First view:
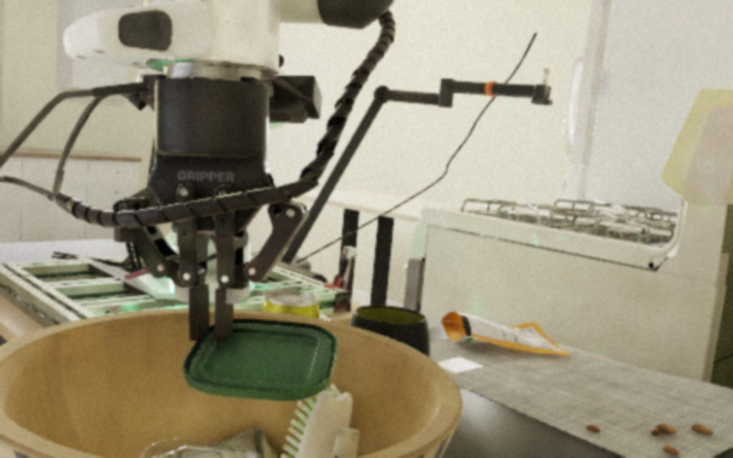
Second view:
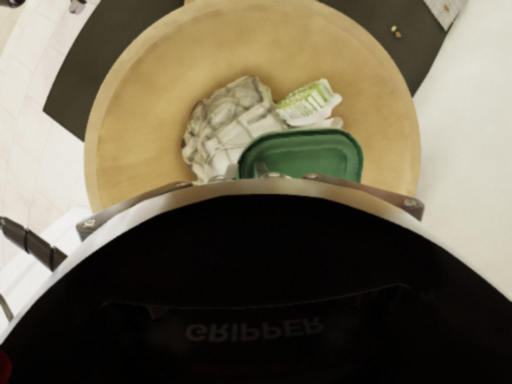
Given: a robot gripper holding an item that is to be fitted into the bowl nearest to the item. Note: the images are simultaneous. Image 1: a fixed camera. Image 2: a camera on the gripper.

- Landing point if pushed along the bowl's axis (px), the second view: (297,185)
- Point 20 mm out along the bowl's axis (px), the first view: (236,340)
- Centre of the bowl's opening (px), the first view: (235,369)
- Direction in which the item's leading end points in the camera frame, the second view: [-0.12, -0.51, 0.85]
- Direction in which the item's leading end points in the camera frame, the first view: [-0.06, 0.95, 0.31]
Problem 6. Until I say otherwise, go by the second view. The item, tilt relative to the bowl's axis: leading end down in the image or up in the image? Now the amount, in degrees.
11° up
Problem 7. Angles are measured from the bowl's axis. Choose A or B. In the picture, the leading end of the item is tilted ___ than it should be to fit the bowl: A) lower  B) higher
B
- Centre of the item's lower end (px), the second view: (301,189)
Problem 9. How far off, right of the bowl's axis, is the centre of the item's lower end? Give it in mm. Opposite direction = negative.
19.6
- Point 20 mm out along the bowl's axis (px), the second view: (279,194)
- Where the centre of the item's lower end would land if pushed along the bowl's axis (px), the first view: (262,373)
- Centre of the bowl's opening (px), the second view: (273,185)
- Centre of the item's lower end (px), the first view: (263,360)
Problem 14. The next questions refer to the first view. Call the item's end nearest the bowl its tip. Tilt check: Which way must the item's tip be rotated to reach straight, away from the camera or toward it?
The tip must be rotated 10° toward the camera.
